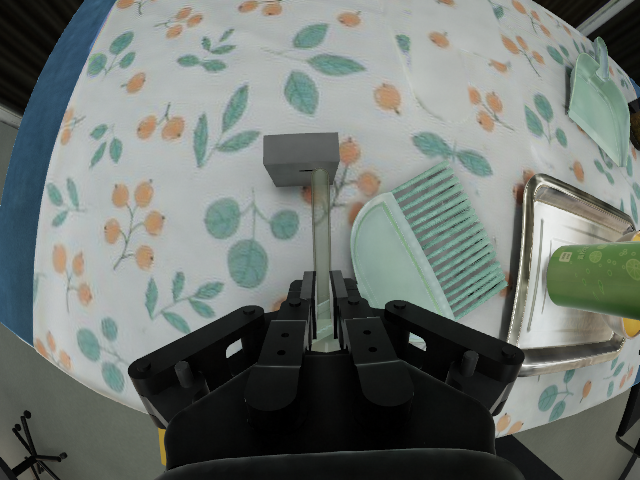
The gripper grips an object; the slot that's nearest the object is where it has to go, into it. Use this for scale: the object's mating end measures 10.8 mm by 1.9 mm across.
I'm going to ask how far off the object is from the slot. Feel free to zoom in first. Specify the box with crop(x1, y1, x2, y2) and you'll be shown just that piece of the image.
crop(270, 140, 370, 240)
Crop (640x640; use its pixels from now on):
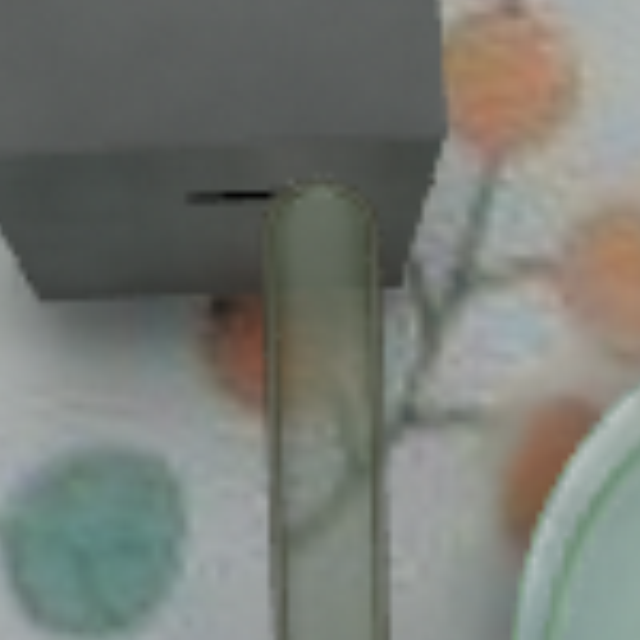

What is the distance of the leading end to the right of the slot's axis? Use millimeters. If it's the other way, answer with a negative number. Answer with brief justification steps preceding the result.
Leading end at x=318, y=178, slot at x=249, y=196
Gap along the axis ≈ 0.0 mm
Pushed straight in, it lands at x=318, y=178
Its miss has a component of 70.1 px right
Scale that way ≈ 10.99 px/mm
Offset = 70.1 / 10.99 = 6.4 mm
=> 6.4
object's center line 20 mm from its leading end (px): x=324, y=396
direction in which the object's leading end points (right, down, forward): [-0.03, -1.00, 0.02]
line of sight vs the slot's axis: 73°
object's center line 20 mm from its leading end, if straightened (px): x=327, y=396
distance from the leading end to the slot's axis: 7.9 mm
